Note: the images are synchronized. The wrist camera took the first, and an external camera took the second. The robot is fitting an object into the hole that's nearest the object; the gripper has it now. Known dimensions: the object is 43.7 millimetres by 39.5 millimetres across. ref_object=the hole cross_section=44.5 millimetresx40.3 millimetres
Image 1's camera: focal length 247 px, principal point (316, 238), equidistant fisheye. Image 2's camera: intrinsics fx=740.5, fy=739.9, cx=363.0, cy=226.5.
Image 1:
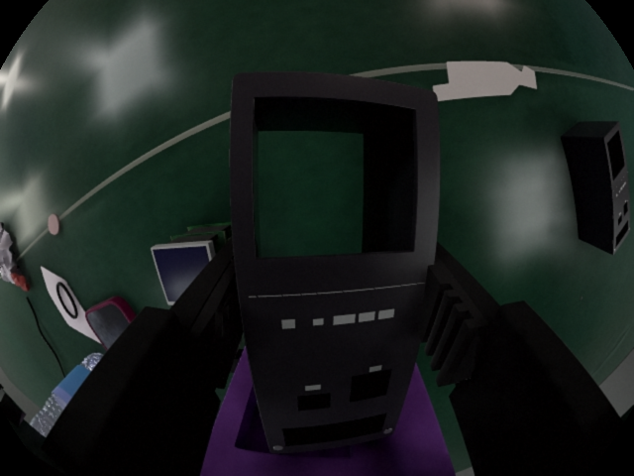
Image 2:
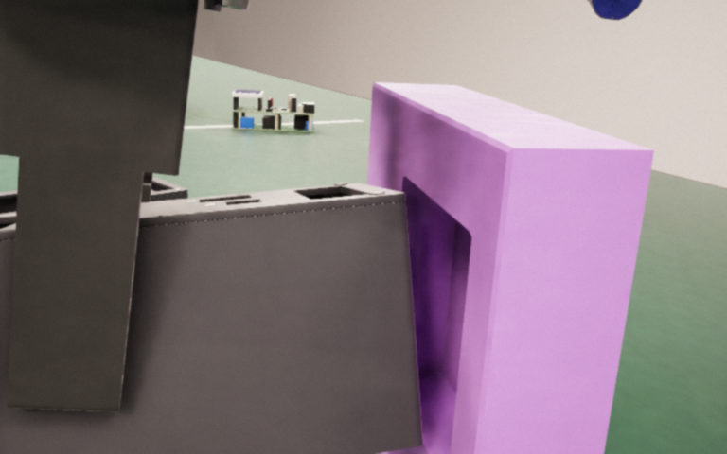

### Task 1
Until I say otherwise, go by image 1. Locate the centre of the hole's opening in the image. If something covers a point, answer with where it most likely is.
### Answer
(298, 406)
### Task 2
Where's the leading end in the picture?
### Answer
(322, 401)
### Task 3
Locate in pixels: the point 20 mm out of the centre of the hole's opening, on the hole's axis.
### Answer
(295, 374)
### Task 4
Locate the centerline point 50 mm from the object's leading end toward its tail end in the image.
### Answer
(323, 281)
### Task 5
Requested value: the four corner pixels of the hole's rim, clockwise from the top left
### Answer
(259, 363), (347, 367), (354, 457), (233, 447)
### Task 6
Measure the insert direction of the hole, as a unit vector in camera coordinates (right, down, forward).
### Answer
[-0.01, 0.95, 0.30]
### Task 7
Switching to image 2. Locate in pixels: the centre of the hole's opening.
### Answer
(422, 317)
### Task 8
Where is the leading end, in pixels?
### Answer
(389, 298)
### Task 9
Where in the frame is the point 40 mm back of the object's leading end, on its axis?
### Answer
(177, 324)
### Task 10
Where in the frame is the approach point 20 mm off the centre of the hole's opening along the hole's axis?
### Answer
(314, 321)
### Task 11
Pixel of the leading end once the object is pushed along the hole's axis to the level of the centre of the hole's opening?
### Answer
(409, 298)
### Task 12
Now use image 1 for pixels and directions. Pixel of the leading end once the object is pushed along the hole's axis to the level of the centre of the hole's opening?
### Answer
(322, 407)
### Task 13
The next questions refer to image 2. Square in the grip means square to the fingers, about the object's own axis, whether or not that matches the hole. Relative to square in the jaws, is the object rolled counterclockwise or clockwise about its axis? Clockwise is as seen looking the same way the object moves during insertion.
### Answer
counterclockwise
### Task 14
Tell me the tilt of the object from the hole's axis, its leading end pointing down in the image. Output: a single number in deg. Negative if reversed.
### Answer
-5
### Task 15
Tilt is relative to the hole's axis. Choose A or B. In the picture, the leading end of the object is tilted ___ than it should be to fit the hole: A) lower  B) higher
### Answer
B
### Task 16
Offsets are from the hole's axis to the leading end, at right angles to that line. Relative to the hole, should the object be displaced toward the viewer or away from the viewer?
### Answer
Toward the viewer
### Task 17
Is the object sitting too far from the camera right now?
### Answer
Yes
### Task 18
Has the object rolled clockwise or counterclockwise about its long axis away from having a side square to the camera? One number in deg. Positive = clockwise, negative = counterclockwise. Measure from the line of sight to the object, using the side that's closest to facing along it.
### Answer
13
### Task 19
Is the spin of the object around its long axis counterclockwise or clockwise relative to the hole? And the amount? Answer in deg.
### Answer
counterclockwise, 11 degrees
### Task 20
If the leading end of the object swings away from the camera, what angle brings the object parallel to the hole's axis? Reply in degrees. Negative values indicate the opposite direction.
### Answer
1
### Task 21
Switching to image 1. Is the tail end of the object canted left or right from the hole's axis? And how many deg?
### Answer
0 degrees
